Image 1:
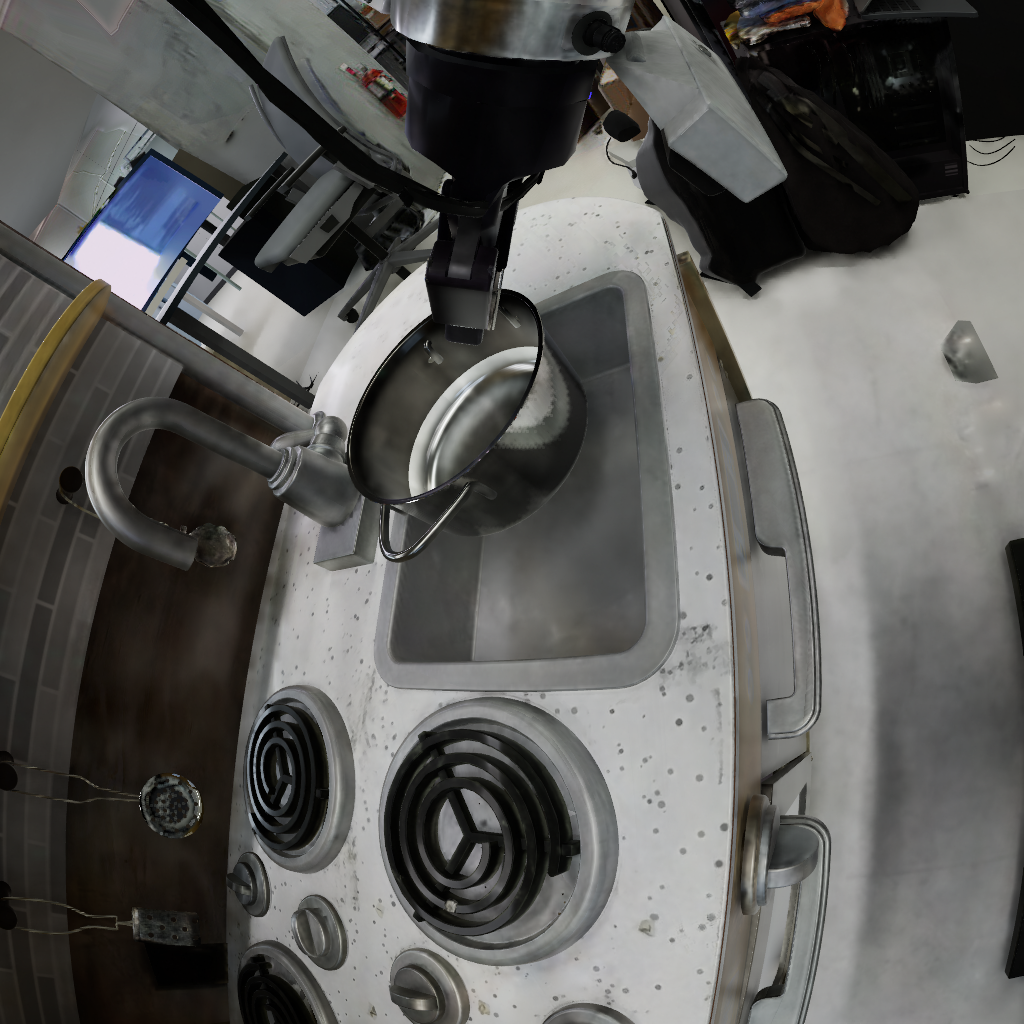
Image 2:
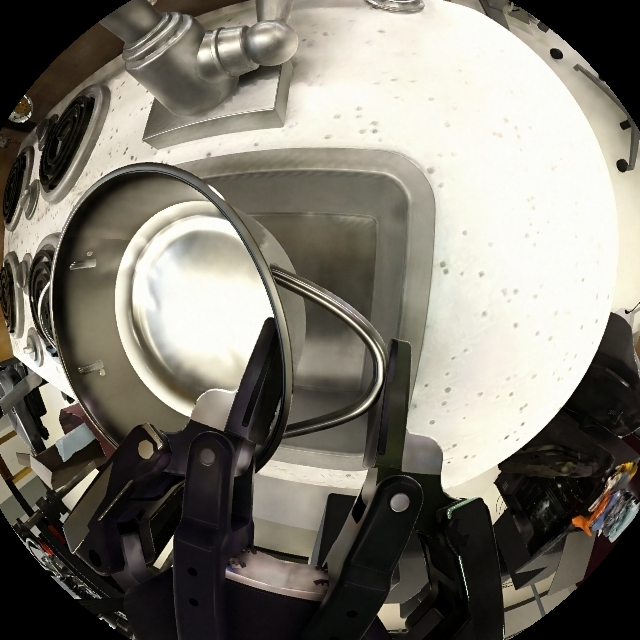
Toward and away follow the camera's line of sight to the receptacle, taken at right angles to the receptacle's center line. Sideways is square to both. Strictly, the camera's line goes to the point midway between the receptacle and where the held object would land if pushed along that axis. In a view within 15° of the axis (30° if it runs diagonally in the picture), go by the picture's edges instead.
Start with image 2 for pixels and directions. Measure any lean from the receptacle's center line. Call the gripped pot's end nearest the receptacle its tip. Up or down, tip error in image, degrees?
Up 2°
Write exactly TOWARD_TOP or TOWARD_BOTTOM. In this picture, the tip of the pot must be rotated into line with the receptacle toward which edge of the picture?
TOWARD_BOTTOM
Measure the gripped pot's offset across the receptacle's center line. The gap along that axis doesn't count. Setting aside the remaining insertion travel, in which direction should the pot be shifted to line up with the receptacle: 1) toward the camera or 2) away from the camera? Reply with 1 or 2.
2
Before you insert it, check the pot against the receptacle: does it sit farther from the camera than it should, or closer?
Closer
